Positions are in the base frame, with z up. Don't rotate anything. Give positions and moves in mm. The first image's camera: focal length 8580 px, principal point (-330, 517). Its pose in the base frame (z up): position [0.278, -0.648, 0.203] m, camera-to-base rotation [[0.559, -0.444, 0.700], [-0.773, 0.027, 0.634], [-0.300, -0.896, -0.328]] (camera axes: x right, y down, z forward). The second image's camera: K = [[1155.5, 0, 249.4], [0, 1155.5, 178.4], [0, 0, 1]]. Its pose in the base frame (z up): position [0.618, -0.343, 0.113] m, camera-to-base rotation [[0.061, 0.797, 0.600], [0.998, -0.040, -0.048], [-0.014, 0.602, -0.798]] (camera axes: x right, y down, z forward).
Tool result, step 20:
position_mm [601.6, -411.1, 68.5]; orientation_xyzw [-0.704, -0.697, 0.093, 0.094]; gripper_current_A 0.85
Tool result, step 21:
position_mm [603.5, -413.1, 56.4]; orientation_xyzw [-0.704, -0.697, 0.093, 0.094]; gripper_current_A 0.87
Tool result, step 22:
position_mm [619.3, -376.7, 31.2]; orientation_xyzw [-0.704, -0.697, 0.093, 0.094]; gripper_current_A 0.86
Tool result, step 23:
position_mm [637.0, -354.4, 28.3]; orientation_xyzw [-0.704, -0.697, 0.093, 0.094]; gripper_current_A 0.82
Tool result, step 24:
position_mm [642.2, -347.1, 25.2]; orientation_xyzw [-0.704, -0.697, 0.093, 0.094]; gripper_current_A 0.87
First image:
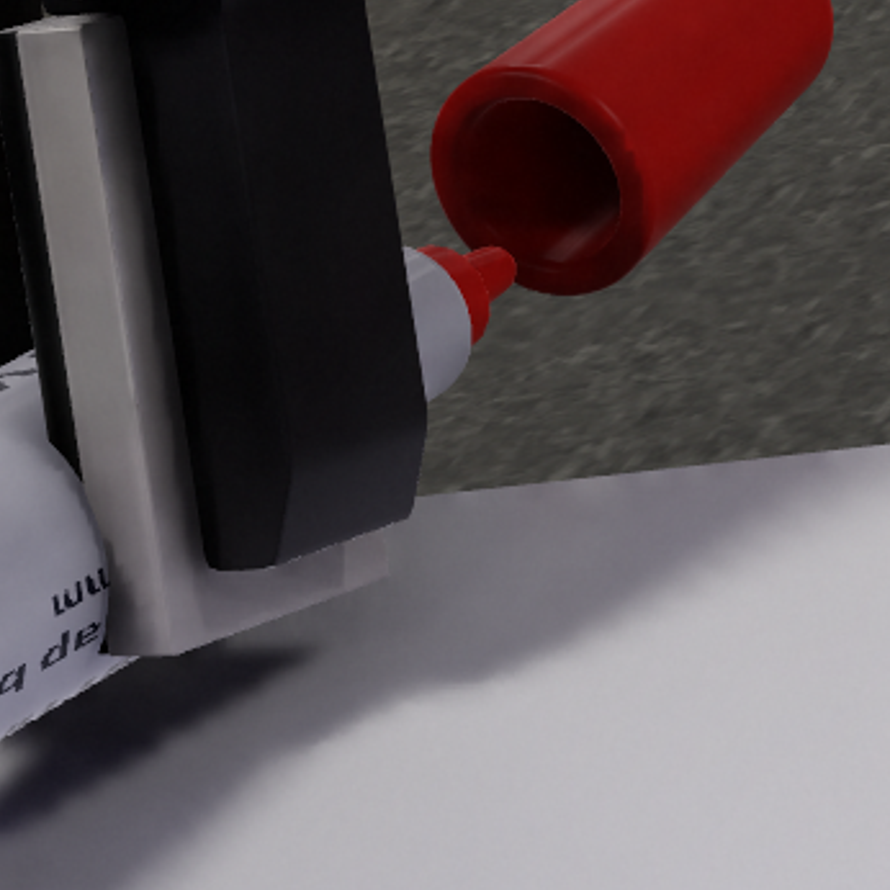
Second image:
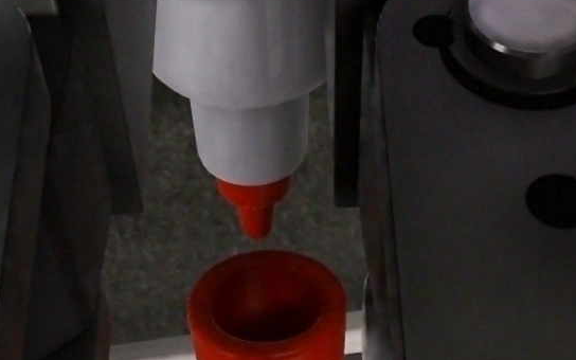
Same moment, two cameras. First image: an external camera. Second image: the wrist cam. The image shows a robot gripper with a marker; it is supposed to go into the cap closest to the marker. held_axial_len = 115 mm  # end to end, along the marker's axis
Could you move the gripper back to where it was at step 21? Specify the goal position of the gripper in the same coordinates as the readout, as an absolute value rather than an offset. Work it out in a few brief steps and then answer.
Now at [642.2, -347.1, 25.2]
Move by [-38.7, -66.0, 31.2]
x: 642.2 - 38.7 = 603.5
y: -347.1 - 66.0 = -413.1
z: 25.2 + 31.2 = 56.4
Answer: [603.5, -413.1, 56.4]

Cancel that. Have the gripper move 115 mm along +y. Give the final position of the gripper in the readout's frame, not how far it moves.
[642.2, -232.1, 25.2]

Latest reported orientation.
[-0.704, -0.697, 0.093, 0.094]

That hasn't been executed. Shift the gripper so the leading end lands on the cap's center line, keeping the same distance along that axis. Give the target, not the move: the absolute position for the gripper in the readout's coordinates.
[642.2, -346.5, 27.8]
